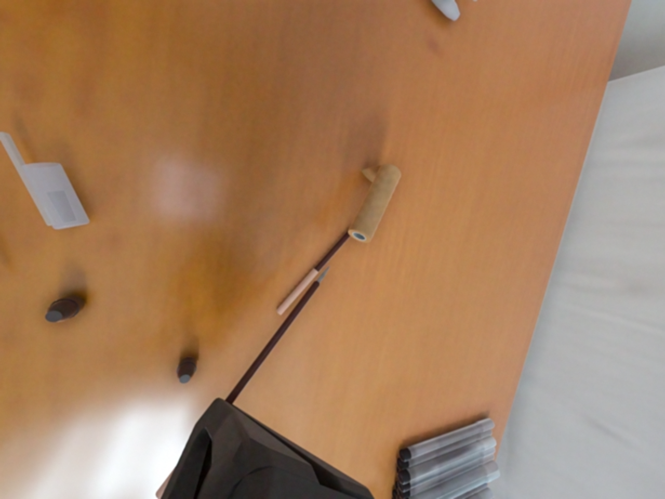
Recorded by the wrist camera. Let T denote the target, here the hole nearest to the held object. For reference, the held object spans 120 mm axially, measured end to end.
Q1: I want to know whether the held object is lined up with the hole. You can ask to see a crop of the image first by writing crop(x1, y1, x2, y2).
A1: crop(300, 230, 400, 330)
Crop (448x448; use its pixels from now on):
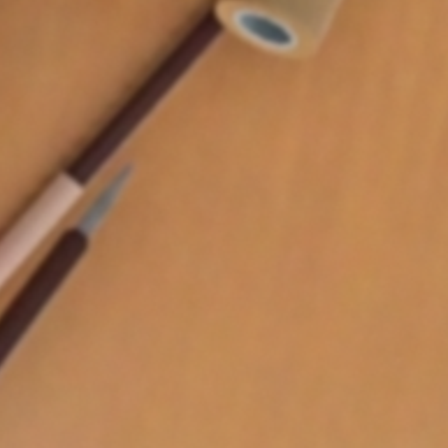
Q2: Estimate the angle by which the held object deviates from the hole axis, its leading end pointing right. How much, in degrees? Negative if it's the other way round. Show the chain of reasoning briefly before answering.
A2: Leading end at [134, 161]
20 mm back along its center line: [36, 293]
If it were straight, that would be at [60, 308]
The difference has a component of 28.1 px left
At about 8.38 px/mm, that's 28.1 / 8.38 = 3.4 mm
Its back end leans asin(3.4 / 20) = 10° that way, so its leading end points right
Answer: 10
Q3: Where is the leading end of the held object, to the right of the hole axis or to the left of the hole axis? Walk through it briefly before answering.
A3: Leading end at [134, 161], hole at [265, 29]
Gap along the axis ≈ 19.3 mm
Pushed straight in, it lands at [199, 30]
Its miss has a component of 57.8 px left
Scale that way ≈ 8.04 px/mm
Offset = 57.8 / 8.04 = 7.2 mm
Answer: Left
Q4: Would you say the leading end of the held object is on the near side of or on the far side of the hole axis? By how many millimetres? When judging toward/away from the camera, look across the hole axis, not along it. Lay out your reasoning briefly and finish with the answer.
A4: Leading end at [134, 161], hole at [265, 29]
Gap along the axis ≈ 19.3 mm
Pushed straight in, it lands at [199, 30]
Its miss has a component of 29.5 px to the far side
Scale that way ≈ 2.83 px/mm
Offset = 29.5 / 2.83 = 10.4 mm
Answer: Far side, 10.4 mm
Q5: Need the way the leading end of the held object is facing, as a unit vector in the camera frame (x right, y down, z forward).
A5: [0.58, -0.76, 0.28]
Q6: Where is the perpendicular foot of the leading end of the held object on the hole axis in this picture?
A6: [196, 171]
